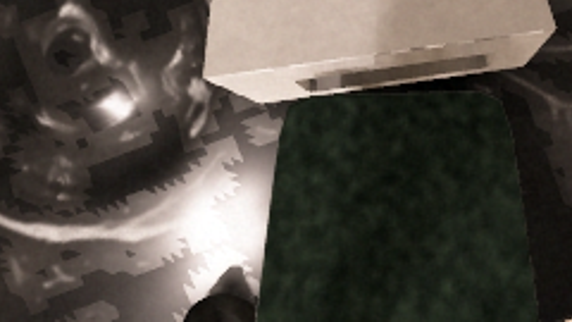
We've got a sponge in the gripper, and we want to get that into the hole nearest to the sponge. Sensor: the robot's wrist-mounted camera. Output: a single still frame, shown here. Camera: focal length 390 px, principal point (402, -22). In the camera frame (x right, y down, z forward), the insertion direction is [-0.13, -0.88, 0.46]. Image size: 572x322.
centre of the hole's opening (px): (397, 73)
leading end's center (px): (395, 97)
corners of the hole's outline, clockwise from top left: (292, 81), (497, 52), (488, 67), (309, 93)
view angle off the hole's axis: 76 degrees
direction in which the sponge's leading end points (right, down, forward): [-0.02, -0.88, 0.48]
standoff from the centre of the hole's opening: 11 mm
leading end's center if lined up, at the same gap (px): (400, 102)
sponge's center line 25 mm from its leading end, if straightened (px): (404, 174)
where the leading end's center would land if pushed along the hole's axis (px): (392, 67)

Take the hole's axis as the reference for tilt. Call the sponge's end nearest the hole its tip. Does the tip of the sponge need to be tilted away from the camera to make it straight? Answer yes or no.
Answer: no

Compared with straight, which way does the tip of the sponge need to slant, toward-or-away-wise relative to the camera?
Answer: Toward the camera

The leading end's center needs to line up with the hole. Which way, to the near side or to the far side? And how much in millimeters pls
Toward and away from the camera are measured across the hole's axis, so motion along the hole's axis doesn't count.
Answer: Hard to tell from this view: probably between 6 mm to the far side and 23 mm to the far side. A closer look or another angle would help.

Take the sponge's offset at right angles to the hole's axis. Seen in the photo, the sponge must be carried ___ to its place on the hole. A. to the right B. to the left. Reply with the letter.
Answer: A

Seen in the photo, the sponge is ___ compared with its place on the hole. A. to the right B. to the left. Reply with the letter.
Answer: B
